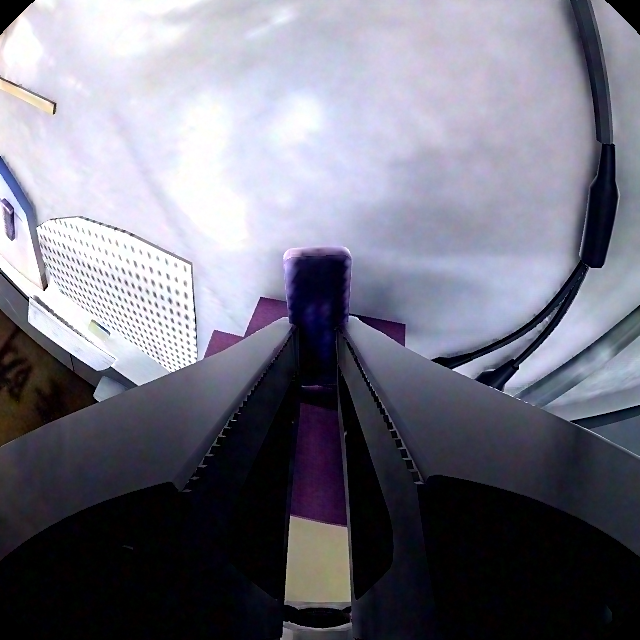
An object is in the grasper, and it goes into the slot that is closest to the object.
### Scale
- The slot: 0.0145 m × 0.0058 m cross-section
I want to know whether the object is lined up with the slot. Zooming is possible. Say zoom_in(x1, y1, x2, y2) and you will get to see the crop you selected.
zoom_in(180, 170, 480, 470)
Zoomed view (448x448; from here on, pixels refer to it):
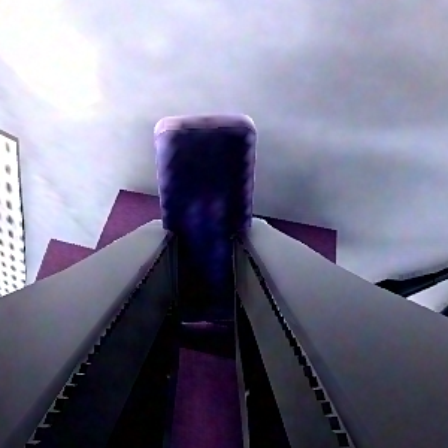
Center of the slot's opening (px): [208, 337]
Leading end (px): [208, 314]
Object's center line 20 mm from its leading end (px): [207, 233]
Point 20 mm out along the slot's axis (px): [209, 314]
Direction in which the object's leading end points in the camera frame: [0.01, 0.75, 0.67]
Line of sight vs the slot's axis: 10°
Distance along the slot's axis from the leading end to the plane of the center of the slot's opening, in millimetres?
Unclear from nearly end-on: about 0 to 10 mm. A look from the side would settle it.
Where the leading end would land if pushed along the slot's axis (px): [208, 318]
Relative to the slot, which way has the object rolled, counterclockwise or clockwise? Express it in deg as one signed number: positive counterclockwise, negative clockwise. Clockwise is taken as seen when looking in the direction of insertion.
17
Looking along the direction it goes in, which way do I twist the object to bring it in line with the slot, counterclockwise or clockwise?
Twist it 17° clockwise.
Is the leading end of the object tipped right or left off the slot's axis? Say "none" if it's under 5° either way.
none
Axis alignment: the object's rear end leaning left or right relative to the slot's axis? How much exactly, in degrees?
1° left
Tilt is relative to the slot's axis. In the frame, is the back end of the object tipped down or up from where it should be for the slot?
up
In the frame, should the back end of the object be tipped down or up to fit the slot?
down
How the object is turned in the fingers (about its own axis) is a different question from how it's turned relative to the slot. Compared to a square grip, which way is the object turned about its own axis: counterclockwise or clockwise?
Counterclockwise
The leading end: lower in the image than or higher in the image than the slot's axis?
Higher
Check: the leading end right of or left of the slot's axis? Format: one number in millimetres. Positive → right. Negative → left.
0
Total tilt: 24°
